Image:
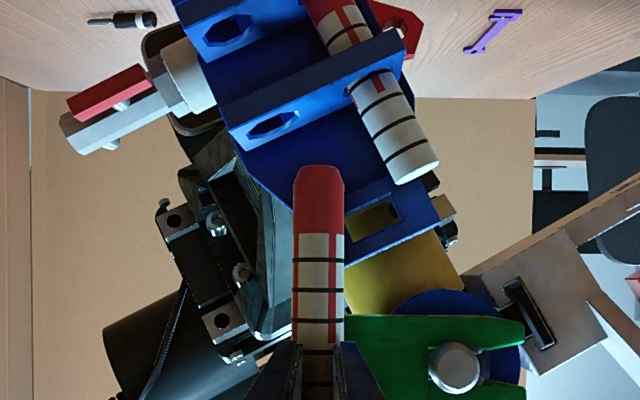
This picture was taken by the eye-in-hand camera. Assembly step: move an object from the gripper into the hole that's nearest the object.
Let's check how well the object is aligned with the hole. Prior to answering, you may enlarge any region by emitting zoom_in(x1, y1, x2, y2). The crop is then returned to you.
zoom_in(180, 10, 520, 350)
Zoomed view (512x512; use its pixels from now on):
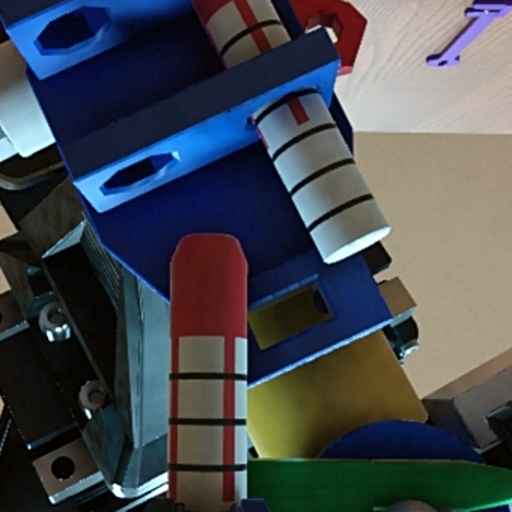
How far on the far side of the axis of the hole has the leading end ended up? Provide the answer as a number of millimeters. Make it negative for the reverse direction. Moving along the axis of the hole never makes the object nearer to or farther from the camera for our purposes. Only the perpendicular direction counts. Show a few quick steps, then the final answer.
Leading end at [209, 238], hole at [139, 173]
Gap along the axis ≈ 12.5 mm
Pushed straight in, it lands at [164, 145]
Its miss has a component of 14.5 px to the near side
Scale that way ≈ 2.33 px/mm
Offset = 14.5 / 2.33 = 6.2 mm
Final answer: -6.2
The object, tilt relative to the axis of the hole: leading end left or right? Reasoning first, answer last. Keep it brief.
Leading end at [209, 238]
30 mm back along its center line: [206, 498]
If it were straight, that would be at [322, 472]
The difference has a component of 115.4 px left
At about 8.82 px/mm, that's 115.4 / 8.82 = 13.1 mm
Its back end leans asin(13.1 / 30) = 26° that way, so its leading end points right
Final answer: Right
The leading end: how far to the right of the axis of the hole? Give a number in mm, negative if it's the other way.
+4.2
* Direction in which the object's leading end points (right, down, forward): [0.01, -0.99, 0.15]
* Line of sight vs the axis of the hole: 74°
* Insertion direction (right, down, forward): [-0.43, -0.89, 0.13]
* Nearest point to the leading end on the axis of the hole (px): [181, 261]
